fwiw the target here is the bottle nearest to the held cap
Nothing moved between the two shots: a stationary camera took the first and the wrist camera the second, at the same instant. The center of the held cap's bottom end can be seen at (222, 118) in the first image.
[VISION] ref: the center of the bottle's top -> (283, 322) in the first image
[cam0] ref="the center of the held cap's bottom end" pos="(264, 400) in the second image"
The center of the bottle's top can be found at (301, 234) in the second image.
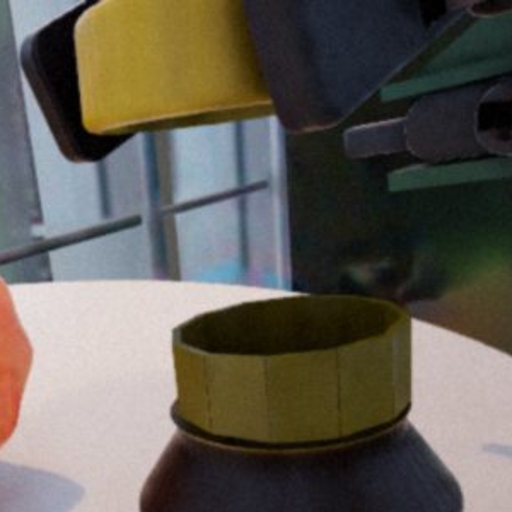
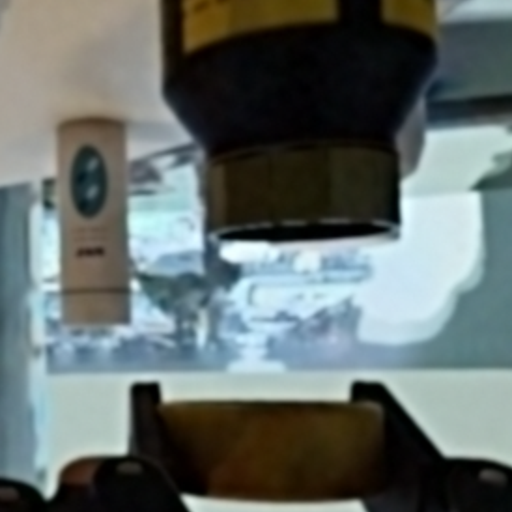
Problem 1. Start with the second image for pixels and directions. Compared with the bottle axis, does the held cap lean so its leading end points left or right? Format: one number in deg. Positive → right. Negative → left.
1
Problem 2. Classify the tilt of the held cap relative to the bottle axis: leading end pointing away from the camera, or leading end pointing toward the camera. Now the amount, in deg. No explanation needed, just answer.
away, 4°
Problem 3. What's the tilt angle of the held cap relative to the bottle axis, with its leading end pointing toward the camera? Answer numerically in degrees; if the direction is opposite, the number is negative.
-4
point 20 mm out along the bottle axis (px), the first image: (276, 192)
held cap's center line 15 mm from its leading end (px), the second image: (266, 481)
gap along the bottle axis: 31.4 mm
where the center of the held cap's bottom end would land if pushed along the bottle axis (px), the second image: (257, 236)
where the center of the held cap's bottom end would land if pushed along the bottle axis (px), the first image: (237, 319)
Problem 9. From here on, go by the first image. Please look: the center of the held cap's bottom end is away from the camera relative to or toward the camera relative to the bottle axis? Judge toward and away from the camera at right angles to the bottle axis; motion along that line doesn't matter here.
away
